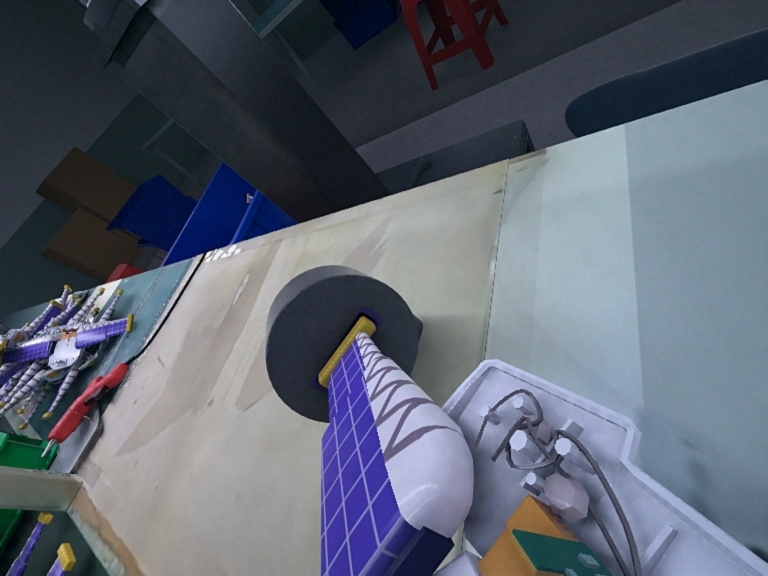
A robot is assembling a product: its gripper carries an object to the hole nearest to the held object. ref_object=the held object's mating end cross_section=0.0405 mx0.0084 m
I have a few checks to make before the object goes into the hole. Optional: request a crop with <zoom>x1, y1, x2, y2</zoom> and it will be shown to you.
<zoom>190, 200, 510, 520</zoom>
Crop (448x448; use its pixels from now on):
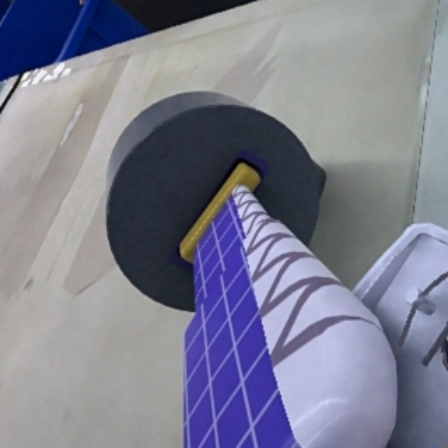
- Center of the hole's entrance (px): (220, 212)
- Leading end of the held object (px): (217, 208)
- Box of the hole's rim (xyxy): [173, 154, 266, 268]
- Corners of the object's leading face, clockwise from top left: (240, 160), (257, 171), (195, 255), (177, 245)
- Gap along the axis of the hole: 4.0 mm
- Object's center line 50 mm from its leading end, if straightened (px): (255, 267)
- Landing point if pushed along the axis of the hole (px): (215, 205)

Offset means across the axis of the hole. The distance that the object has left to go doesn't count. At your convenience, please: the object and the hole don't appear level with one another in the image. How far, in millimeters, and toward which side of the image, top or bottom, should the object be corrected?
Toward the bottom, 3.2 mm

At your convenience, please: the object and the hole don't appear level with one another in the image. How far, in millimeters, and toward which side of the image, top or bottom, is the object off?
Toward the top, 3.2 mm

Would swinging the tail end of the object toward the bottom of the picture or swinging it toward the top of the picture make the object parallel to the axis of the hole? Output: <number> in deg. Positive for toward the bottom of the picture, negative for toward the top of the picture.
-1

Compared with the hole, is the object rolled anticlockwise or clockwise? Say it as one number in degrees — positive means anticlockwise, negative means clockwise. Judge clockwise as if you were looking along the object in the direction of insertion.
-2

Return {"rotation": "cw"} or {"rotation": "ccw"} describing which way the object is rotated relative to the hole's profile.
{"rotation": "cw"}

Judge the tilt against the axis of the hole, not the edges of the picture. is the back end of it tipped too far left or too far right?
left
